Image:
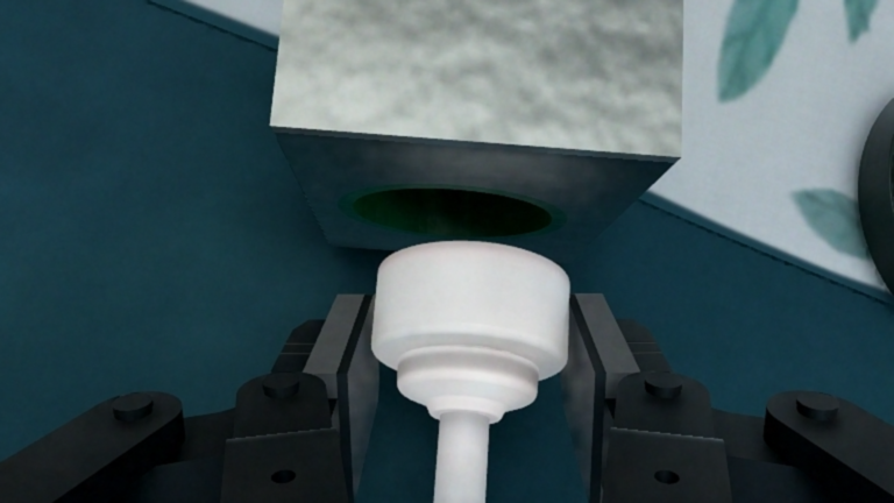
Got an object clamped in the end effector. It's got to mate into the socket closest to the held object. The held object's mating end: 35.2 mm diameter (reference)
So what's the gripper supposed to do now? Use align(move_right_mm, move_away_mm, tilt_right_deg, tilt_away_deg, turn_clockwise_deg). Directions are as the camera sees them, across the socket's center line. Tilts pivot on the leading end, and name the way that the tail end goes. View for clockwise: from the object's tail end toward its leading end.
align(-4.7, 0.2, 0, 13, 0)
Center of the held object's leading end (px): x=473, y=279
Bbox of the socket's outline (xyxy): [353, 188, 551, 237]
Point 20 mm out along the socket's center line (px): x=444, y=321
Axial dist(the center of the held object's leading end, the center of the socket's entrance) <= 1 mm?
No
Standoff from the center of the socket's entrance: 12 mm
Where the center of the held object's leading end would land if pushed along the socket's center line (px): x=477, y=216
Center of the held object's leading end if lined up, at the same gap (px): x=447, y=277
